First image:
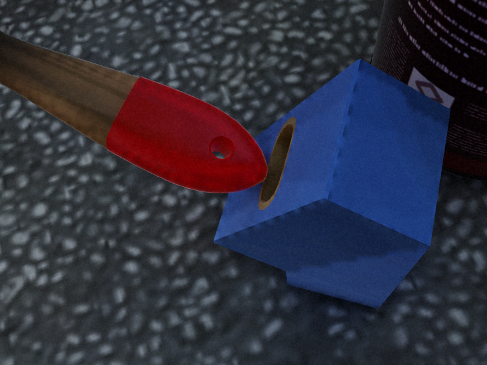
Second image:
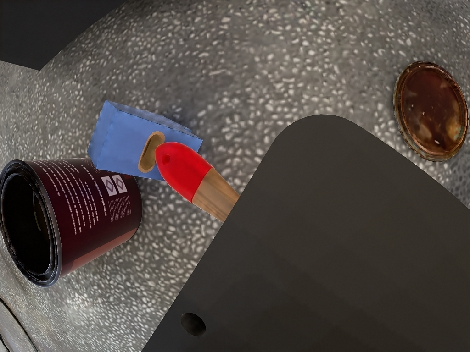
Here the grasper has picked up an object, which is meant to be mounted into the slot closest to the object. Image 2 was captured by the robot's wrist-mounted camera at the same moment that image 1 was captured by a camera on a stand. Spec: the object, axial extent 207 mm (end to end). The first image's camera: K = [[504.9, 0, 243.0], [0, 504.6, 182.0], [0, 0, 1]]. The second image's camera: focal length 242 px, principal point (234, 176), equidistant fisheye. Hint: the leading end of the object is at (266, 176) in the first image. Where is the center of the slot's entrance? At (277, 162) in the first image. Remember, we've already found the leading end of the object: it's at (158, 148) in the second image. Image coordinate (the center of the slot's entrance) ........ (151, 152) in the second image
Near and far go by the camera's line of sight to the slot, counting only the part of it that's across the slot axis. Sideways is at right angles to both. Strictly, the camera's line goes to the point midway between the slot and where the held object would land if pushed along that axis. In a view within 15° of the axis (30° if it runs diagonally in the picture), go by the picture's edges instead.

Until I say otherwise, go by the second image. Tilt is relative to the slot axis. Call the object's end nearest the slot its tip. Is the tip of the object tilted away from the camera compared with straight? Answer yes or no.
no

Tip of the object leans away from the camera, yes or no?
No

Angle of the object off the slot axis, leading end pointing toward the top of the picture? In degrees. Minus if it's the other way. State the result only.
1

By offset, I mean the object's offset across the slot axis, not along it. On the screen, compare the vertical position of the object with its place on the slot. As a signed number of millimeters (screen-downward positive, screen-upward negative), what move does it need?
+5 mm

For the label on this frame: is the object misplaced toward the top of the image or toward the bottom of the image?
Top
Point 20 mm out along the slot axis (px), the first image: (219, 135)
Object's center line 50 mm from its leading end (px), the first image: (117, 109)
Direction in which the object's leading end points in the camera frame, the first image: [0.91, 0.41, 0.08]
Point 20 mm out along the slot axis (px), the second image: (164, 163)
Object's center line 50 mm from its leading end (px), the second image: (205, 188)
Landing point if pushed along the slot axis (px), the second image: (157, 148)
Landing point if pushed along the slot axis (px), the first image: (268, 177)

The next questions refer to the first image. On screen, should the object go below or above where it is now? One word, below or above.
above

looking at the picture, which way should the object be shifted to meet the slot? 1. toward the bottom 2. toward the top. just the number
2
